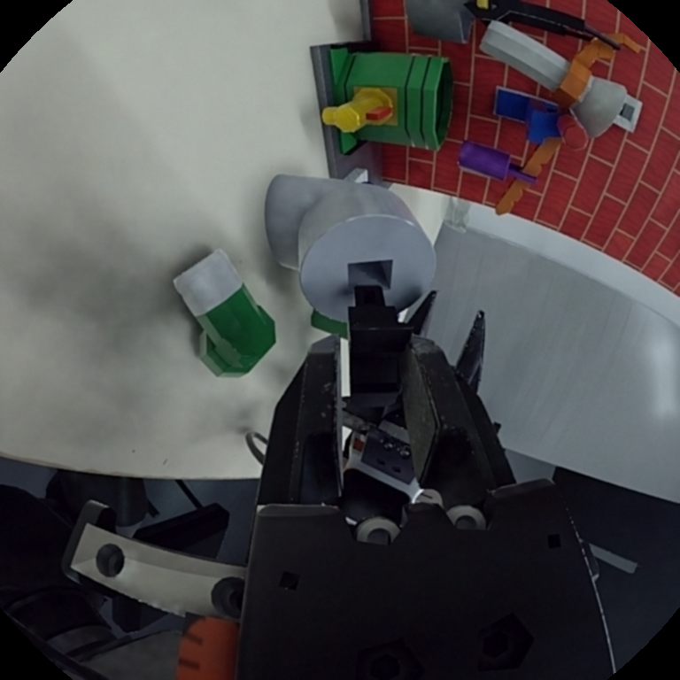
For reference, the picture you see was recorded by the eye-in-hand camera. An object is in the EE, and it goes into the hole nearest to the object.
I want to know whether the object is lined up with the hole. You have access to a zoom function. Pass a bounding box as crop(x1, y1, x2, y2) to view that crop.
crop(270, 230, 480, 440)
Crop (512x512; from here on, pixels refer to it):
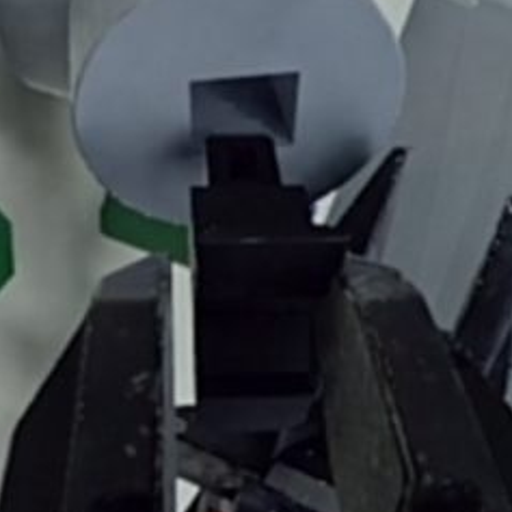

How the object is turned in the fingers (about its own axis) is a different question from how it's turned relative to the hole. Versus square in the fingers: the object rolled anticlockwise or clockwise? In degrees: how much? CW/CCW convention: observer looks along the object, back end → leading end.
1° clockwise

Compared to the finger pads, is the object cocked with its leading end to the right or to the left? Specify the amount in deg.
0°

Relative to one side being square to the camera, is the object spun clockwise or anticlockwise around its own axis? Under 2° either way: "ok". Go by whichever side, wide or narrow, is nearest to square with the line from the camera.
Clockwise

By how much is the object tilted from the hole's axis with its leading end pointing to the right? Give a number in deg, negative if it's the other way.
5

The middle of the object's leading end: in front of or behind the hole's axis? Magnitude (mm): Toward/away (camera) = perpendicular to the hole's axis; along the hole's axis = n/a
4.6 mm behind

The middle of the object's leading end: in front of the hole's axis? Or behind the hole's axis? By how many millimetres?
4.6 mm behind

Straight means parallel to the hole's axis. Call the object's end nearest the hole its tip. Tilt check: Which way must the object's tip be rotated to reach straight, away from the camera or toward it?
The tip must be rotated 5° toward the camera.

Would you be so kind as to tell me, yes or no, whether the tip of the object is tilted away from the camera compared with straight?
Yes
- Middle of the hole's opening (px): (244, 114)
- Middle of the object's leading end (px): (236, 150)
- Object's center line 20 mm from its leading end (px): (246, 229)
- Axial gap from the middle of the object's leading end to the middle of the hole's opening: 3.6 mm
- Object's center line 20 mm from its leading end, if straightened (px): (258, 234)
